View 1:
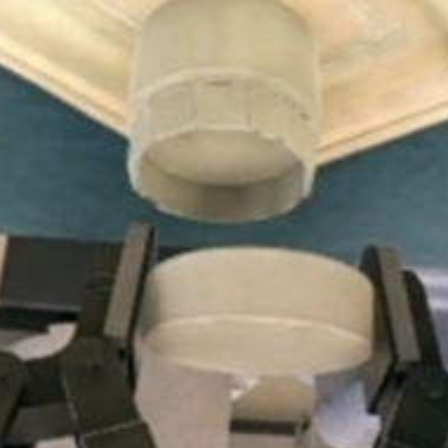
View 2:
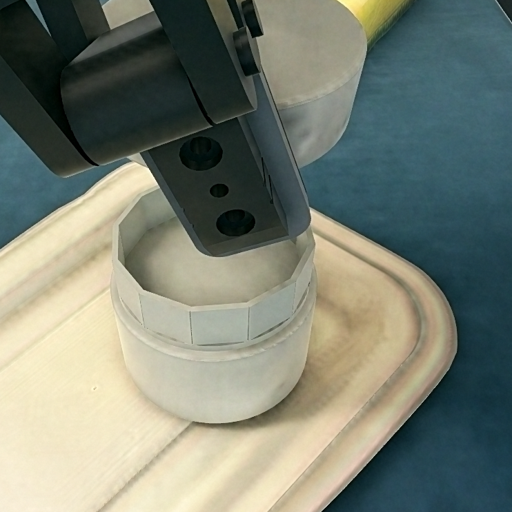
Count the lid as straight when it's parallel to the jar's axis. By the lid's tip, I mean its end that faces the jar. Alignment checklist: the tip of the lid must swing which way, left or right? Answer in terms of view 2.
right

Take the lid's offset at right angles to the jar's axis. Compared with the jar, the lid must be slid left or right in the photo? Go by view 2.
Left

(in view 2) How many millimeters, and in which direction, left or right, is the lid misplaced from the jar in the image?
2.3 mm, right

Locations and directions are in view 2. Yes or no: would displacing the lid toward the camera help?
Yes

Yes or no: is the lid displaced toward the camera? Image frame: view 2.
No

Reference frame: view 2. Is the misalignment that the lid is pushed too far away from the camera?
Yes
